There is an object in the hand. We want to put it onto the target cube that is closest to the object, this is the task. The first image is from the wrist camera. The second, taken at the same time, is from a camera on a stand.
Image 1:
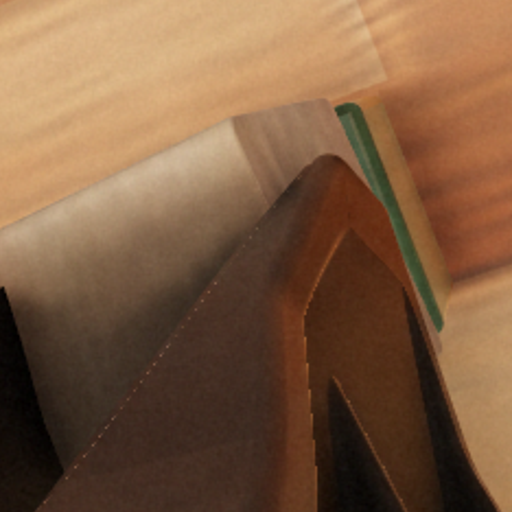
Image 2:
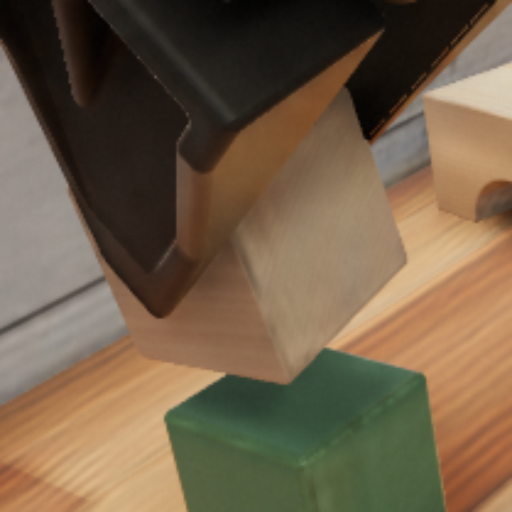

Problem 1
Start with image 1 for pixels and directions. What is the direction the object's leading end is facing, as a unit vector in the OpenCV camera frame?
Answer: [0.42, -0.04, 0.91]

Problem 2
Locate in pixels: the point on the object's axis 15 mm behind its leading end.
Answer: (217, 299)

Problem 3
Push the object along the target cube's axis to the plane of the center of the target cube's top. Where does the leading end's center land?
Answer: (288, 251)

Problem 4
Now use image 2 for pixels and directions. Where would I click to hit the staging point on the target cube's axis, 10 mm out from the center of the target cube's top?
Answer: (281, 331)

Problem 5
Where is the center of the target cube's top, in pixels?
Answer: (293, 391)

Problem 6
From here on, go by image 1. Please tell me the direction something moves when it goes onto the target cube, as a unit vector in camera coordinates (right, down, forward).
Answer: [0.26, -0.02, 0.97]

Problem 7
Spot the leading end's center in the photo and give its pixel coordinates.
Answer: (268, 270)

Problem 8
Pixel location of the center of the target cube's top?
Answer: (290, 254)

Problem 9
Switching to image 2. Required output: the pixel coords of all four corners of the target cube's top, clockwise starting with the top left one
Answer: (157, 412), (286, 332), (430, 370), (300, 462)

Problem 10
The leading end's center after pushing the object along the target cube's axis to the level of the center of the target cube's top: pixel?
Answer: (290, 391)

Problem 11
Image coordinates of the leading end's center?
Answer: (275, 312)

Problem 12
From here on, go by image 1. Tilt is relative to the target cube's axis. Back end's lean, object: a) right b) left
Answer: b

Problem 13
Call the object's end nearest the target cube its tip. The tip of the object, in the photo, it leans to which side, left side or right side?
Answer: right

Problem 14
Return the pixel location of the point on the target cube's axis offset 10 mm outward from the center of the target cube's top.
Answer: (275, 268)

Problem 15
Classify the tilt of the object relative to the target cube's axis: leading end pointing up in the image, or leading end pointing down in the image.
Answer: Up

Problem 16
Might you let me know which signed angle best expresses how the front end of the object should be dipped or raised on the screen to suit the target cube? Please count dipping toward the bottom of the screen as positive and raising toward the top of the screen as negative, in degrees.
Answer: +1.6°

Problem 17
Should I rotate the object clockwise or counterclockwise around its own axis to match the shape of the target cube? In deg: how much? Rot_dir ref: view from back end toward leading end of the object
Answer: 4.3° clockwise

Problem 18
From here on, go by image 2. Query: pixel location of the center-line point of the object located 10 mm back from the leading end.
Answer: (253, 254)
